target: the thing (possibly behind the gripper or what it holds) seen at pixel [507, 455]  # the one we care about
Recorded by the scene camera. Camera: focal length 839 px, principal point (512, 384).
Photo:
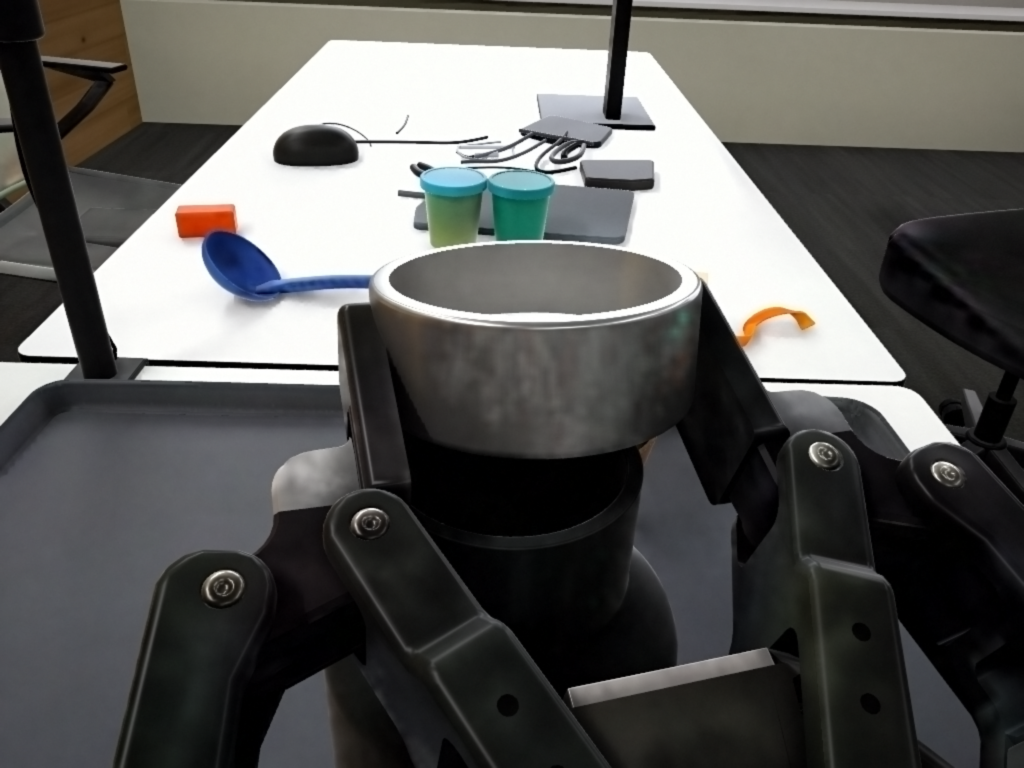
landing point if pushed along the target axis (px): (531, 431)
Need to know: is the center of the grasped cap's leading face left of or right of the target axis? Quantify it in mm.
4.1 mm right
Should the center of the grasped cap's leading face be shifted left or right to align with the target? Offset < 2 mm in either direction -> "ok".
left
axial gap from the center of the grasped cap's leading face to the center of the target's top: 8.7 mm
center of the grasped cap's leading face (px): (534, 392)
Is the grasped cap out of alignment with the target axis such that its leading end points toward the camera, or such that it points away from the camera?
toward
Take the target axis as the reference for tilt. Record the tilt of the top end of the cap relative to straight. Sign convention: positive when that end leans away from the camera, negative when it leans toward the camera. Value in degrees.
10°
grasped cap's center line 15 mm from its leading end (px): (534, 312)
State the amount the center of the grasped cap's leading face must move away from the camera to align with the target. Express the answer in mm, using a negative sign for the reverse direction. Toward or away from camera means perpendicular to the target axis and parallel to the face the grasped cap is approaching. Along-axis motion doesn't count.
-7.6
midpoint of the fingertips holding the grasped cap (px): (516, 312)
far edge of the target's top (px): (513, 383)
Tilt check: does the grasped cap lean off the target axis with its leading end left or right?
right
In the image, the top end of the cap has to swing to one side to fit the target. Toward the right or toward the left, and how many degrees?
Toward the right, 3°
